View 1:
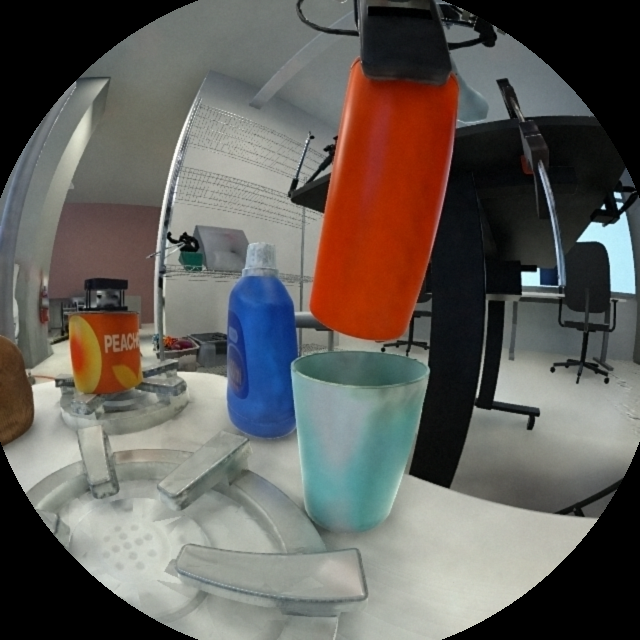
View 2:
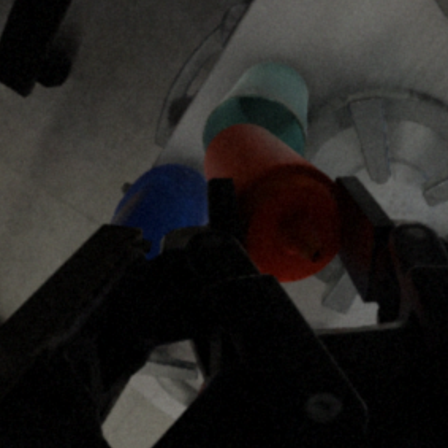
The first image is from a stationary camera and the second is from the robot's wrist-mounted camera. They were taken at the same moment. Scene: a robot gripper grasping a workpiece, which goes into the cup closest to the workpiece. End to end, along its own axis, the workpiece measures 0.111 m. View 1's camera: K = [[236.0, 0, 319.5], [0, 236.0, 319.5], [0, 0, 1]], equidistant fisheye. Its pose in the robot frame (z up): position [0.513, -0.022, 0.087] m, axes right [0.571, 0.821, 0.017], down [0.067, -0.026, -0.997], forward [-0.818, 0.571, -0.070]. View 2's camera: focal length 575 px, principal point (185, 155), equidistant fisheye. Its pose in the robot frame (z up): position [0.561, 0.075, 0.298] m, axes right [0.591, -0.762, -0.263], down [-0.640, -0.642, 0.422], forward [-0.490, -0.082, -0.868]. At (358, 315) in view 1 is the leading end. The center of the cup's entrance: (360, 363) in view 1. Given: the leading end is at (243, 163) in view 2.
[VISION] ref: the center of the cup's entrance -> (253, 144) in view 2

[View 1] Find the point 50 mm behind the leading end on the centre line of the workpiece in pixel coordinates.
(391, 166)

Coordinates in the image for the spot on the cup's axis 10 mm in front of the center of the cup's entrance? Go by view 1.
(362, 334)

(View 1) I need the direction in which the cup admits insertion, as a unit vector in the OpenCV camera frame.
[-0.02, 1.00, 0.07]

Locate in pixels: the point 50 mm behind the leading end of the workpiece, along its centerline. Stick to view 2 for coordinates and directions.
(266, 194)

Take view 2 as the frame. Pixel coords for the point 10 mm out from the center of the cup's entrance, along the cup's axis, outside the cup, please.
(250, 153)

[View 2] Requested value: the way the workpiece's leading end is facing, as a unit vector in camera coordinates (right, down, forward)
[-0.06, -0.19, 0.98]

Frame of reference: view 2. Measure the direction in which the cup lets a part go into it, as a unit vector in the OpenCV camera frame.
[0.26, -0.42, 0.87]

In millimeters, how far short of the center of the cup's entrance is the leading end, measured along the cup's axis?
16.3 mm

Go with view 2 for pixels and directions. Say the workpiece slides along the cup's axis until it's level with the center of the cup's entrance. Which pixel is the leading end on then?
(250, 147)

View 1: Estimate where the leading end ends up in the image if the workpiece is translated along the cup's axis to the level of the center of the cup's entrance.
(356, 362)

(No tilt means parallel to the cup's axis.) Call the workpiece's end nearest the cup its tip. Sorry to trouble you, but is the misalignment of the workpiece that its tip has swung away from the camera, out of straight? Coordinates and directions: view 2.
Yes

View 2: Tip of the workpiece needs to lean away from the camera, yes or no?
No

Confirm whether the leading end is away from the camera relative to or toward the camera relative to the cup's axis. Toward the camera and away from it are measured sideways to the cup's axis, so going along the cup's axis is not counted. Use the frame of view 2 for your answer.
away

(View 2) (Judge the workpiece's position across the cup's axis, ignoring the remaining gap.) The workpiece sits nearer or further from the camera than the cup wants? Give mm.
Further, 2.0 mm.

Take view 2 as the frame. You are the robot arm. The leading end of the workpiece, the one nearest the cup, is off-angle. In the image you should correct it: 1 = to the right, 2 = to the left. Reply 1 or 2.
1
